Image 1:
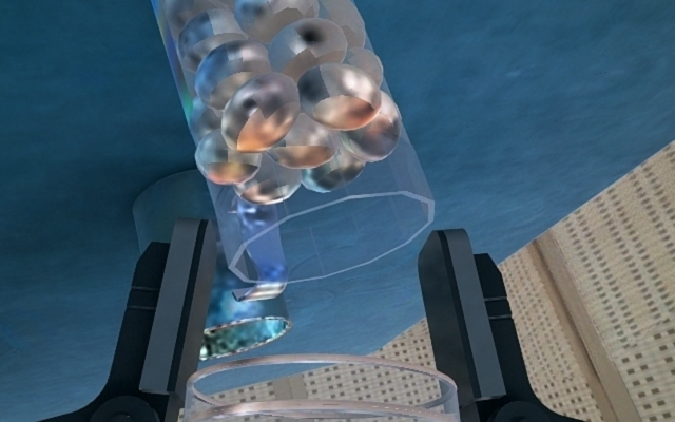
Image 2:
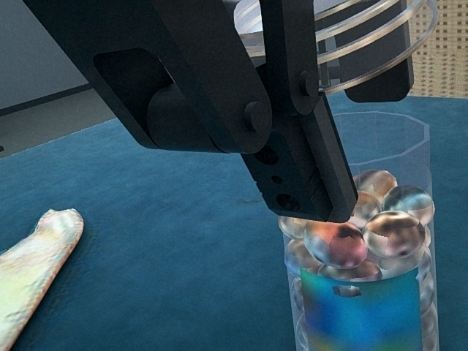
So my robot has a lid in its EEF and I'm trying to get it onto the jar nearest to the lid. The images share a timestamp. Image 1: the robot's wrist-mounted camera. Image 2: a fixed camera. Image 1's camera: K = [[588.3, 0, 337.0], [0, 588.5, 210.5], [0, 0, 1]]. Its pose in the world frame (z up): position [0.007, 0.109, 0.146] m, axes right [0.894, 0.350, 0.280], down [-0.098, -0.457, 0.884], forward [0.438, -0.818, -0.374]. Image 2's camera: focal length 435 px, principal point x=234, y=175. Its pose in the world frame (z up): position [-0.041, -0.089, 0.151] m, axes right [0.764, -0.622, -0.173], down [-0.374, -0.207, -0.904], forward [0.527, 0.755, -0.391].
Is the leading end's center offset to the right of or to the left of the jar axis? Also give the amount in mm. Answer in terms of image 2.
left, 3.5 mm

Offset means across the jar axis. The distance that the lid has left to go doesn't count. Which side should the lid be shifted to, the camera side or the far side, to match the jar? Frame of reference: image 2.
The far side, 11.0 mm.

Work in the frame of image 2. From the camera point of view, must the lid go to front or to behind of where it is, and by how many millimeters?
To behind, 11.0 mm

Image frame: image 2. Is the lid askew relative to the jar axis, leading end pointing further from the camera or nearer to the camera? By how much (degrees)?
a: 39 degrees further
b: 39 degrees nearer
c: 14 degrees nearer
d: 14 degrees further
d

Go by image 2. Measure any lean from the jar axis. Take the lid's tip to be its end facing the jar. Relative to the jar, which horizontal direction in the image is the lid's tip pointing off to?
Right

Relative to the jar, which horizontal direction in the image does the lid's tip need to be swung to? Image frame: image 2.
Left

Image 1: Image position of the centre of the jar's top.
x=335, y=243

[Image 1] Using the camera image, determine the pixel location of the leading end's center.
x=322, y=389

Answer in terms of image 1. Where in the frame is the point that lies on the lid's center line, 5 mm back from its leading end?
x=321, y=414

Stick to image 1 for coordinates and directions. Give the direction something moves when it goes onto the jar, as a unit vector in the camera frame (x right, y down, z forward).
[-0.28, -0.88, 0.37]

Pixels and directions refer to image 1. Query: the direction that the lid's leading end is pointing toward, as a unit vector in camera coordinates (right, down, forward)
[0.01, -0.87, 0.49]

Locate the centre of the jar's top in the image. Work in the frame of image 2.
x=347, y=135

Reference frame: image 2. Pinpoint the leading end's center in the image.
x=328, y=45

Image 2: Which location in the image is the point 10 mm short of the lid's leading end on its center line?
x=317, y=10

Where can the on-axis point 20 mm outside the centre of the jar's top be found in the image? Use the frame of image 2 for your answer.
x=342, y=72

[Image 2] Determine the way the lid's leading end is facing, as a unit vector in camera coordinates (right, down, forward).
[0.39, 0.75, 0.54]

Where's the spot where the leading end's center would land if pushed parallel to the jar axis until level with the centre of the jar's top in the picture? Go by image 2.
x=336, y=148

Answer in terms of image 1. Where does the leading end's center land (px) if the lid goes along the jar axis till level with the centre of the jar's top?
x=286, y=257
